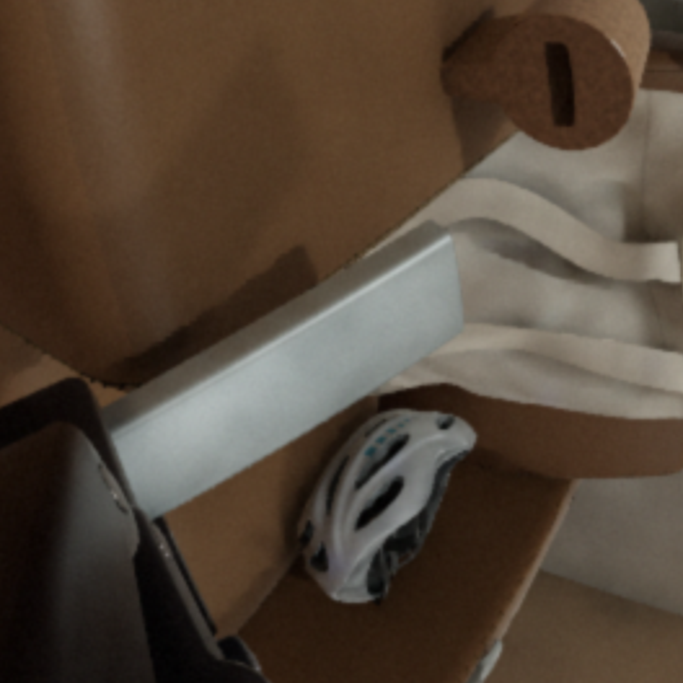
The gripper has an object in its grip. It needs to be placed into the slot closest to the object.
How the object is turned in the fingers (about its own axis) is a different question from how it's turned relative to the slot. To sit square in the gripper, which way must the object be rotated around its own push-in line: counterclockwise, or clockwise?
It must be rotated counterclockwise, by 6 degrees.

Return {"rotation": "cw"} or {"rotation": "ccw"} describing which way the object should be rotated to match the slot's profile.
{"rotation": "ccw"}

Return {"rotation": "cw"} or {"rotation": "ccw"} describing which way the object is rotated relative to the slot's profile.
{"rotation": "cw"}

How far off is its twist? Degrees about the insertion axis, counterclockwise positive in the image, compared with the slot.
-4

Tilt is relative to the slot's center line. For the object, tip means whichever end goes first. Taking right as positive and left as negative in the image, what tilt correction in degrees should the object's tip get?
-25°

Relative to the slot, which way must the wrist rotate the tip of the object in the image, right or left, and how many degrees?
Left, 25 degrees
